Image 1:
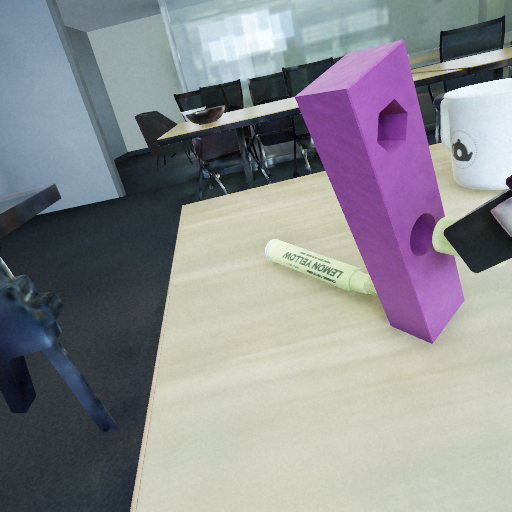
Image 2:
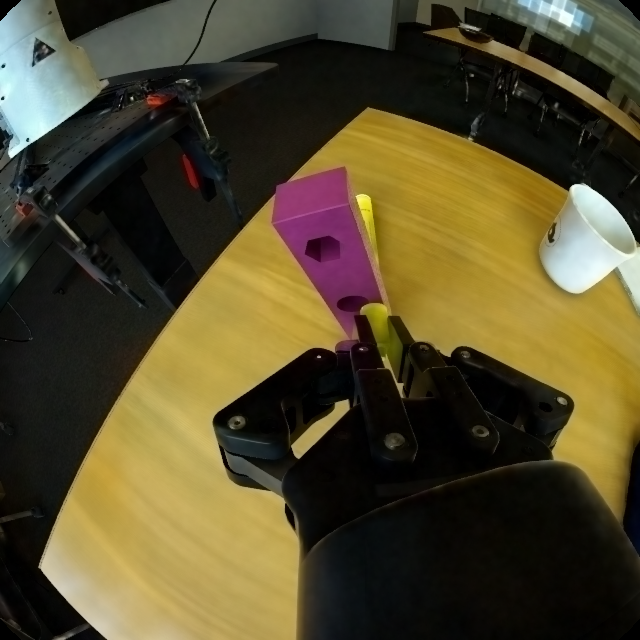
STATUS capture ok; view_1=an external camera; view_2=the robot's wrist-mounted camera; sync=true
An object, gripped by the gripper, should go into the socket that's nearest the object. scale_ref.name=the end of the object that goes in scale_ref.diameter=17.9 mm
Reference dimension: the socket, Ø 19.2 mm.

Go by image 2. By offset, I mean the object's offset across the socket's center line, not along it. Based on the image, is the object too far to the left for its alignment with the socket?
No
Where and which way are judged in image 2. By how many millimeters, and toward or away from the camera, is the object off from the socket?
6.8 mm away from the camera.
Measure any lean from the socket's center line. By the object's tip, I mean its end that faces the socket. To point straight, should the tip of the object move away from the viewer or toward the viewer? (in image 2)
toward
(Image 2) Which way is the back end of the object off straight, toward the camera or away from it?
Toward the camera, by 3°.
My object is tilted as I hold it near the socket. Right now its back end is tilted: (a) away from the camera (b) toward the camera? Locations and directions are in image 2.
b
